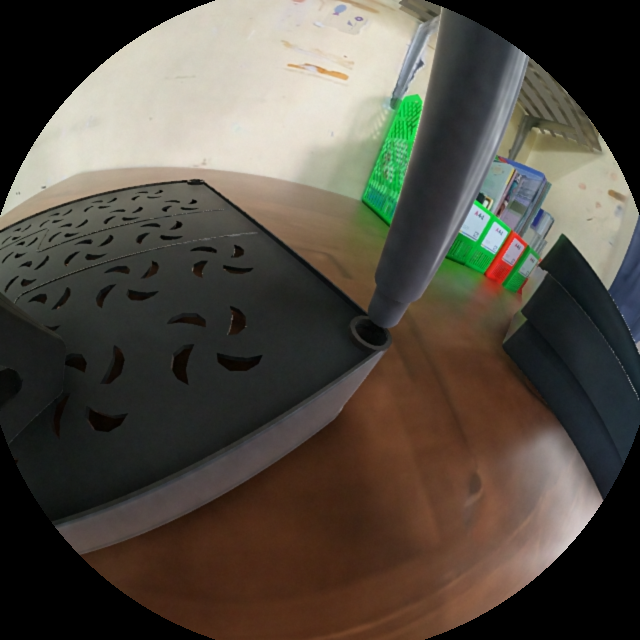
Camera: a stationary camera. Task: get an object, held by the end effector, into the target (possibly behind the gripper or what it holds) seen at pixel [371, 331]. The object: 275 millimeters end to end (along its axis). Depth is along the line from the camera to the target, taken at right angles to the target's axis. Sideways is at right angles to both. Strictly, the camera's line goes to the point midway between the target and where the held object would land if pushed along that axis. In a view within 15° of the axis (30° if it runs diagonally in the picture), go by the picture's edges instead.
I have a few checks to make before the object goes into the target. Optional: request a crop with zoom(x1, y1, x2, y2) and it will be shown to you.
zoom(280, 180, 450, 350)
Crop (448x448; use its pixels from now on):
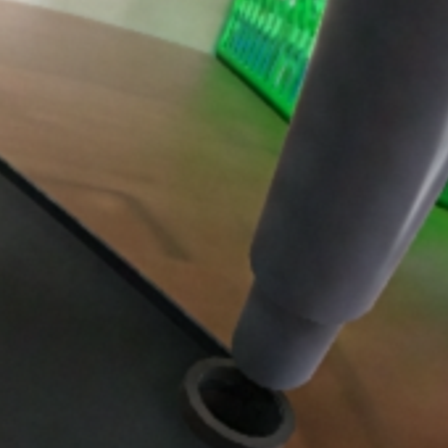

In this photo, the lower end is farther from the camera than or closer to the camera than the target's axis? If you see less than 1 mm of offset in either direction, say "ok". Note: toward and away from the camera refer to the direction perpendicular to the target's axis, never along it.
Farther

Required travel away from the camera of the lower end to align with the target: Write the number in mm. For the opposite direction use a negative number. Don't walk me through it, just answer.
-6.8

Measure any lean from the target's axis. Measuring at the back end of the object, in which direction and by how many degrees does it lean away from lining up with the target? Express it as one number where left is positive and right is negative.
+3°

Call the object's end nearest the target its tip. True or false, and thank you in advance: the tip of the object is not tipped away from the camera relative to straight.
False

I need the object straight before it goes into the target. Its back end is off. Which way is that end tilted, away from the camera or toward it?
Toward the camera.

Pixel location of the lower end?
(274, 350)

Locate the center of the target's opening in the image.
(241, 400)

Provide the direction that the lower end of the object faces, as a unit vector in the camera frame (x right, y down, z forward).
[-0.04, 0.51, 0.86]

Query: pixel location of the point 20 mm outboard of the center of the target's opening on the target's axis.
(313, 283)

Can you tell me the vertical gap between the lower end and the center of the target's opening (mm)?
5.3 mm

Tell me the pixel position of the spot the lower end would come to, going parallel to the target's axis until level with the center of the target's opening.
(257, 377)

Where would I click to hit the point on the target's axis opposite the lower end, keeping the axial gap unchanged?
(259, 372)

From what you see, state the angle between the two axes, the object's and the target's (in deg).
22 deg
